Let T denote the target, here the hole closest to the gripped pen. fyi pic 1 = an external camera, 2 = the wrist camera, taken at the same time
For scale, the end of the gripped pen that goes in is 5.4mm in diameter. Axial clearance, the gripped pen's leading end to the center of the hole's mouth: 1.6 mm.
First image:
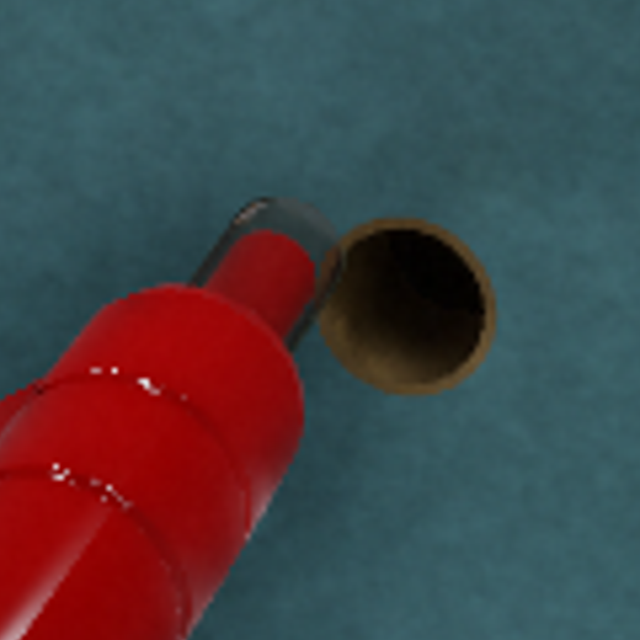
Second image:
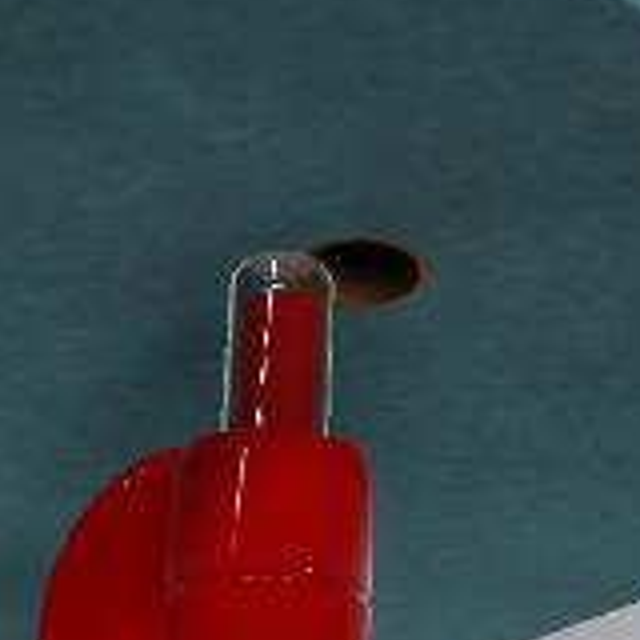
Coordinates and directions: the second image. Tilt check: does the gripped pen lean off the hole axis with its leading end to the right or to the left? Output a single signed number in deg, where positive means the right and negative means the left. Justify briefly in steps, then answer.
Leading end at [283, 261]
10 mm back along its center line: [276, 419]
If it were straight, that would be at [294, 404]
The difference has a component of 21.0 px to the left
At about 19.84 px/mm, that's 21.0 / 19.84 = 1.1 mm
Its back end leans asin(1.1 / 10) = 6° that way, so its leading end points to the right
Final answer: 6
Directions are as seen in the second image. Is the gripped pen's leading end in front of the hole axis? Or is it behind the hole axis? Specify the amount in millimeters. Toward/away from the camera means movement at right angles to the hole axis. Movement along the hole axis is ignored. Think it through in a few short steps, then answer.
The second image: leading end at [283, 261], hole at [355, 275]
The first image: leading end at [296, 236], hole at [405, 306]
Let g be the gap along the axis, d the offset away from the second image's camera, and s the offset to the right in the second image
s ≈ -3.7 mm
In the second image it looks -1.1 mm out along the axis: 0.81 g + 0.59 d + 0.01 s = -1.1
In the first image it looks -5.5 mm across the axis (right is positive): 0.74 d + 0.67 s = -5.5
Solving: g = 1.7 mm, d = -4.1 mm
Final answer: in front, 4.1 mm
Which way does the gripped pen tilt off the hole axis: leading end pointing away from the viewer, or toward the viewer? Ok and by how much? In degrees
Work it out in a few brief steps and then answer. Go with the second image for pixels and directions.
If it were straight, the gripped pen would be seen about 53° from end-on
It's seen about 66° from end-on
Its back end leans 66 - 53 = 13° away from the viewer, so its leading end points toward the viewer
Final answer: toward, 13°
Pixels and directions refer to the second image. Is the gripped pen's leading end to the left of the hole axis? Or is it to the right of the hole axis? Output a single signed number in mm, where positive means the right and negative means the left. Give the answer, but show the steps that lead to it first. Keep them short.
Leading end at [283, 261], hole at [355, 275]
Gap along the axis ≈ 1.6 mm
Pushed straight in, it lands at [281, 240]
Its miss has a component of 70.7 px to the left
Scale that way ≈ 18.95 px/mm
Offset = 70.7 / 18.95 = 3.7 mm
Final answer: -3.7
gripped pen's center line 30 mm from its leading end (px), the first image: [38, 618]
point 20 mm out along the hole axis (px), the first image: [273, 460]
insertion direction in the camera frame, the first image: [0.24, -0.26, 0.93]
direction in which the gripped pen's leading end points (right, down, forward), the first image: [0.30, -0.47, 0.83]
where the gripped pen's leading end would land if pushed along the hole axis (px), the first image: [306, 225]
